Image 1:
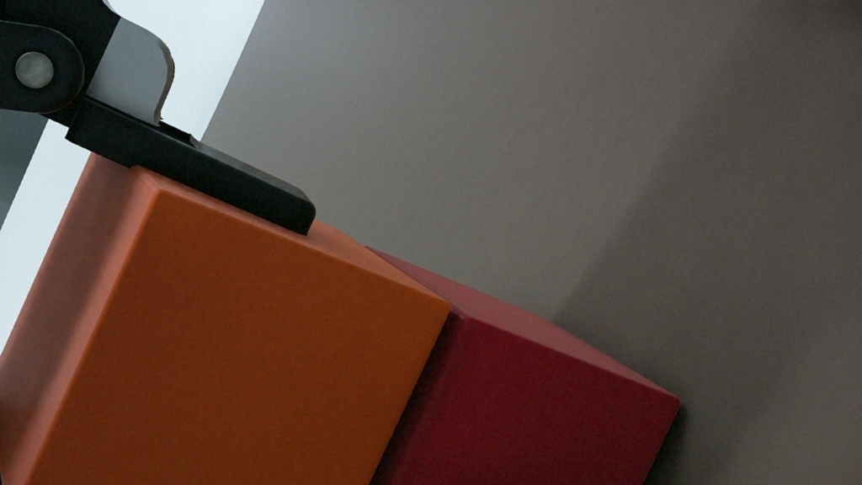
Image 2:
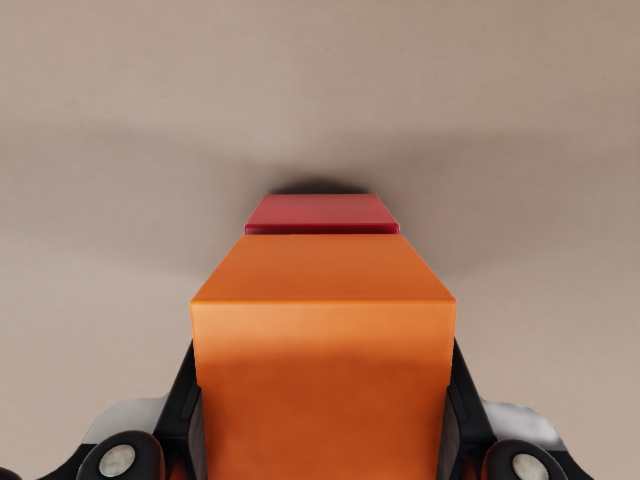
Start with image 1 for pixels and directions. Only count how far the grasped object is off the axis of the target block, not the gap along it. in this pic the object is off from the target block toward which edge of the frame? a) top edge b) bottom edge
a

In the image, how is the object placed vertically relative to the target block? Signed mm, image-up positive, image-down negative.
+0.9 mm

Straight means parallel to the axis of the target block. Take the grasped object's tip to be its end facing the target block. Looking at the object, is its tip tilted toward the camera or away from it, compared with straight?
away

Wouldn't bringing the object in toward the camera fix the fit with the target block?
Yes
